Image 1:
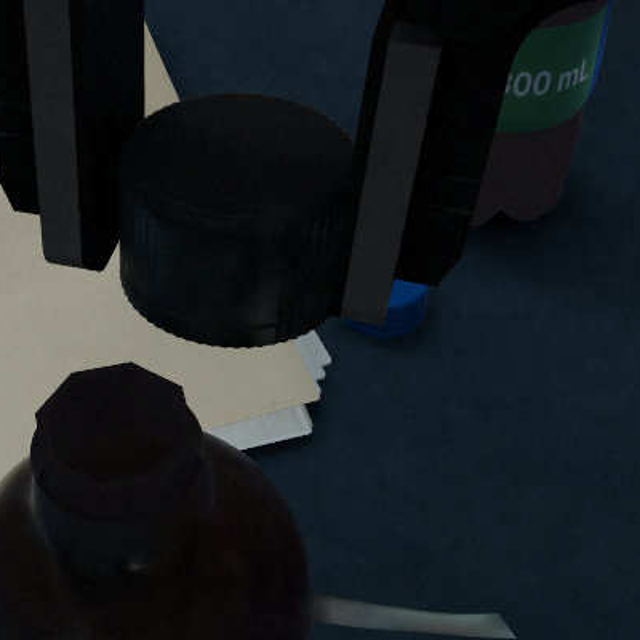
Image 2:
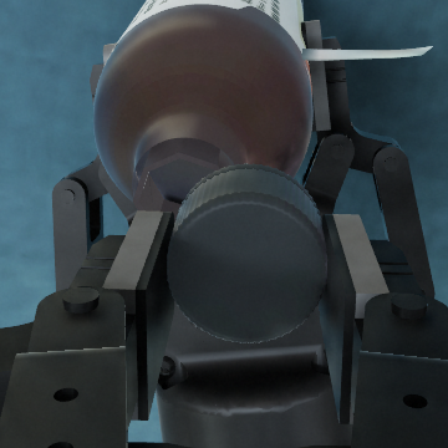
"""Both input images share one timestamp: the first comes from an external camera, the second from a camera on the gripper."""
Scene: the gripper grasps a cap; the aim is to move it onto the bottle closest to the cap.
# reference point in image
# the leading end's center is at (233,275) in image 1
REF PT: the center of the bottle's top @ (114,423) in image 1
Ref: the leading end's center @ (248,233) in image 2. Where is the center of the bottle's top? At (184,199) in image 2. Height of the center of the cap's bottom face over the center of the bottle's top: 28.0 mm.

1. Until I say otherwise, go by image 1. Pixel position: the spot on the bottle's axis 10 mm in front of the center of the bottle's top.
(109,381)

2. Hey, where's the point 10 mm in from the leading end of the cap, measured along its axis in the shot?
(237,211)

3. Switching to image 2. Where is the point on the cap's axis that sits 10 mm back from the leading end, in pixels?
(247,252)

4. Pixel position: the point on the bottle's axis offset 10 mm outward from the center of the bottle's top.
(179,220)

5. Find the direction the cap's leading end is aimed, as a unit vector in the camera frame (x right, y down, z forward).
[0.01, -0.24, 0.97]

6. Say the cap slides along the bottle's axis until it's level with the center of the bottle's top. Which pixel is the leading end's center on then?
(252,172)

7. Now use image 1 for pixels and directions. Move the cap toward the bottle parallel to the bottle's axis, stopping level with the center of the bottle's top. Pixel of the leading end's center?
(232,405)

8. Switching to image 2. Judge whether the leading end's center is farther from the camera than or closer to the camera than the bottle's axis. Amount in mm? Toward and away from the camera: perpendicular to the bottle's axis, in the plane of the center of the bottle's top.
9.6 mm closer

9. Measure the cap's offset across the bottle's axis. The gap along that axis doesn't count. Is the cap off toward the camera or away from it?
toward

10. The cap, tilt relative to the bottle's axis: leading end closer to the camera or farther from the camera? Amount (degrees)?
9° farther

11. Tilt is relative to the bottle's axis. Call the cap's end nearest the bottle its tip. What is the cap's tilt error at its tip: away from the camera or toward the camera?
The tip is off by 9° away from the camera.

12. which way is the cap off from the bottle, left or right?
right
